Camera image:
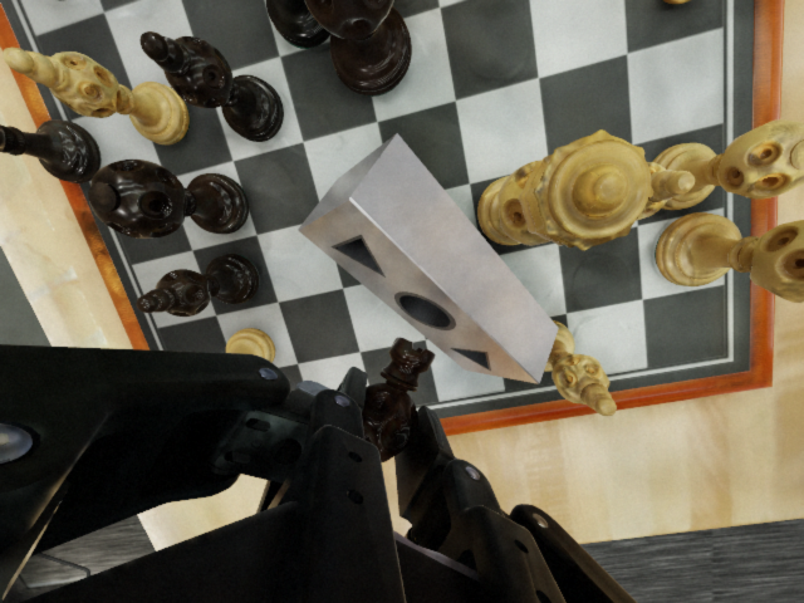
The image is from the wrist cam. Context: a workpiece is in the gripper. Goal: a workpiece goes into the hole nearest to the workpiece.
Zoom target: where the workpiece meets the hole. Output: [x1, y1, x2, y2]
[290, 260, 500, 470]
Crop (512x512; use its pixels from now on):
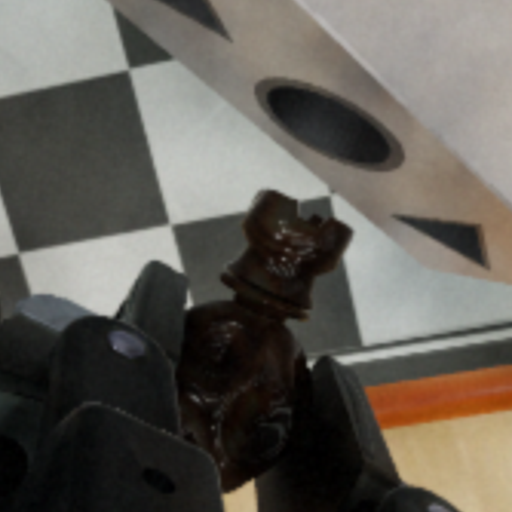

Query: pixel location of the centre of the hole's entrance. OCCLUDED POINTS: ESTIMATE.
(327, 126)

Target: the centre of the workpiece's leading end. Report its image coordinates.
(307, 207)

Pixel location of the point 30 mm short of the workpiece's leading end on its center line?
(223, 392)

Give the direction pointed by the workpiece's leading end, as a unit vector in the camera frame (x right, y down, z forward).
[0.42, -0.89, 0.18]

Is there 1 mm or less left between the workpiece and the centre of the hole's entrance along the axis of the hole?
no

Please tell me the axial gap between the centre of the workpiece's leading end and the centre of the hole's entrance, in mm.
14 mm

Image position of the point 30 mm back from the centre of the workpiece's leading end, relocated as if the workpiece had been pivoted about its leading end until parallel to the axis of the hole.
(213, 389)

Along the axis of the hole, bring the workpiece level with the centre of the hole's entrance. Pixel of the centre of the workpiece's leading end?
(345, 133)

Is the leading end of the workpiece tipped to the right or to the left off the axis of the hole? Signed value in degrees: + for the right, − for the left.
-3

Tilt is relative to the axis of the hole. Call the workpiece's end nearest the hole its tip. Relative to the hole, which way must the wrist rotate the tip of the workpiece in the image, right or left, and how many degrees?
Right, 3 degrees

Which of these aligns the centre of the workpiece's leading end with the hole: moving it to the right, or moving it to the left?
left

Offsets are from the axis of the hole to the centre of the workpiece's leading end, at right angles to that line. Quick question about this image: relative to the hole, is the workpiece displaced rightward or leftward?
It's displaced rightward.

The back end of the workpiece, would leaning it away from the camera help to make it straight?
No

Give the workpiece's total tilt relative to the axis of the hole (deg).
12°
